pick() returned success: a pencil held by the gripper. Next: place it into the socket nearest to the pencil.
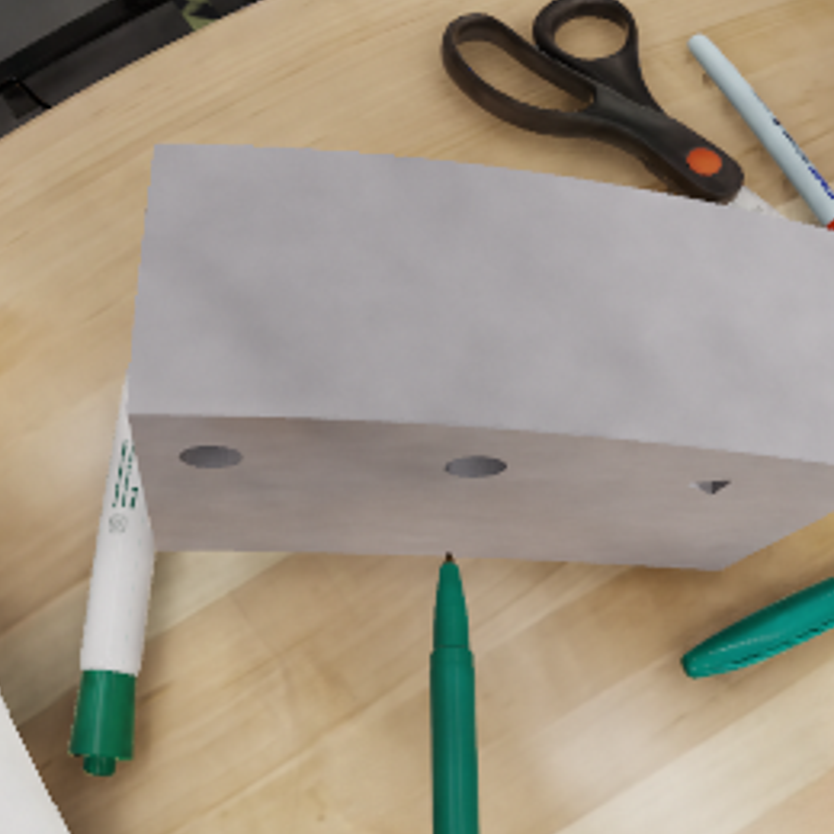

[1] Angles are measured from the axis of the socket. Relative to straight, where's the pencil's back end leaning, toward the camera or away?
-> It's leaning toward the camera.
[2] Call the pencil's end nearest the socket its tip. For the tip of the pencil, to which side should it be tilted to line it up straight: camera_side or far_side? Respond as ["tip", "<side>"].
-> ["tip", "camera_side"]
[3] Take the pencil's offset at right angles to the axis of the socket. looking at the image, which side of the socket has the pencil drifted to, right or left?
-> left
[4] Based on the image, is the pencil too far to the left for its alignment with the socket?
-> Yes
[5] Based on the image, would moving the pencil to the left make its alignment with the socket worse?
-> Yes
